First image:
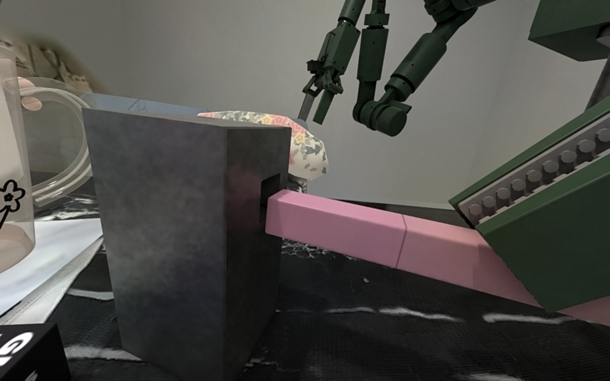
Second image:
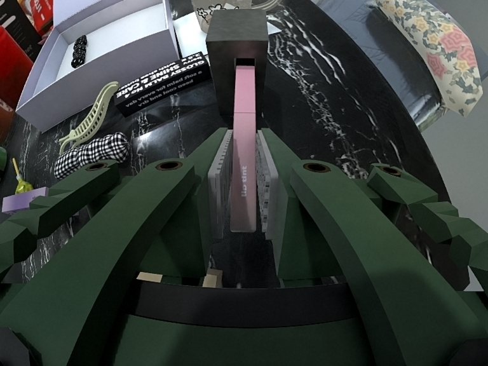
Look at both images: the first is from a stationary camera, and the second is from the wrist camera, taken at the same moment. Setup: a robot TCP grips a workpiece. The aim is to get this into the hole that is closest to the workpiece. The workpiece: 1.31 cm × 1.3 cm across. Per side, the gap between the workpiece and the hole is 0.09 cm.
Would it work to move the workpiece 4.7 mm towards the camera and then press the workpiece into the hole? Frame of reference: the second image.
Yes. It's already straight, so go ahead.
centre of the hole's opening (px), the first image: (270, 196)
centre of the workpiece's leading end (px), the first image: (274, 209)
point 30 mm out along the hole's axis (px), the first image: (355, 215)
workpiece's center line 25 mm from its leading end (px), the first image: (342, 226)
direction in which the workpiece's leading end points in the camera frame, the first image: [-0.95, -0.20, 0.25]
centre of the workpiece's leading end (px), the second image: (245, 71)
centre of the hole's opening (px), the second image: (244, 65)
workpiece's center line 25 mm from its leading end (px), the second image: (244, 97)
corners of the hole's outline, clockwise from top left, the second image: (233, 58), (255, 58), (254, 72), (234, 72)
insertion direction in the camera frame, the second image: [0.03, -0.96, 0.29]
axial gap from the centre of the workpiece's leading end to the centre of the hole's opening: 1.6 mm
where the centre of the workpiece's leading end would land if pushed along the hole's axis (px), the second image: (245, 70)
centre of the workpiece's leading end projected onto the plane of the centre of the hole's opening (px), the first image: (270, 208)
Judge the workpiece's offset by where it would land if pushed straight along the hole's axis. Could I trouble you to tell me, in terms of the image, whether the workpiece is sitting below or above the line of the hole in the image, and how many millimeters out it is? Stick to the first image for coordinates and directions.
Below, 4.3 mm
